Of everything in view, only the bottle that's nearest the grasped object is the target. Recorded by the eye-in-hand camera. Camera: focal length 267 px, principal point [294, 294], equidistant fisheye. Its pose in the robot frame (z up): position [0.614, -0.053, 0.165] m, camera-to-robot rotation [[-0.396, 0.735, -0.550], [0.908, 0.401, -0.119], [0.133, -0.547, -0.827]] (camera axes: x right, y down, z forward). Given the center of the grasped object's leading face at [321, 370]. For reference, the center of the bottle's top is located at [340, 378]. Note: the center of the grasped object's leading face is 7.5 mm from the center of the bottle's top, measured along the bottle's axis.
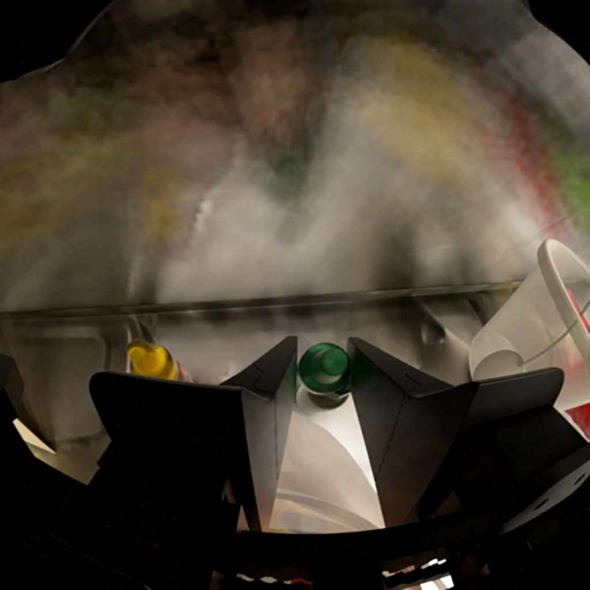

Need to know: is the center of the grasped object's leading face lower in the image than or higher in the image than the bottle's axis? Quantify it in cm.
0.11 cm higher
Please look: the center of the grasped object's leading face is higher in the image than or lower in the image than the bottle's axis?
Higher
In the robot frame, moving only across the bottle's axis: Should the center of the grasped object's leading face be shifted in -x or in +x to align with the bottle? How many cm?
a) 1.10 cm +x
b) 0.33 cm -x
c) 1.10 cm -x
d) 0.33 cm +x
b
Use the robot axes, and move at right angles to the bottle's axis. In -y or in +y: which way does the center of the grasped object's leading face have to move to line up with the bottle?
+y
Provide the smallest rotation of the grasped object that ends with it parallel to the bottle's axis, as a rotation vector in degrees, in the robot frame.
[-3, -13, 0]
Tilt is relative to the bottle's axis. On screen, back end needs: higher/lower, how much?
Higher, 11°
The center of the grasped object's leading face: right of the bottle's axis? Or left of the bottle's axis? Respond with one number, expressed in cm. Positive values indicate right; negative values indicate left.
-1.08
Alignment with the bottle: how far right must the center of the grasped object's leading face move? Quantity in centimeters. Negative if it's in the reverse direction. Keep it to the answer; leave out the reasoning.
1.08
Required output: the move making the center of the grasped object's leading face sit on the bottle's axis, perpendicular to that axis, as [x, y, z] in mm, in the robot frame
[-3.3, 10.4, 0.0]
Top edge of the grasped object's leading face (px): [320, 347]
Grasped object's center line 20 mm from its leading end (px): [326, 364]
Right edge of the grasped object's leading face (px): [345, 370]
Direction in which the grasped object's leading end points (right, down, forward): [0.01, 0.38, 0.92]
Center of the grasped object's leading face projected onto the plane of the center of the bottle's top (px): [317, 375]
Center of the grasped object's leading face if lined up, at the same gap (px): [345, 373]
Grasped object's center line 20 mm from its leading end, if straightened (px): [333, 354]
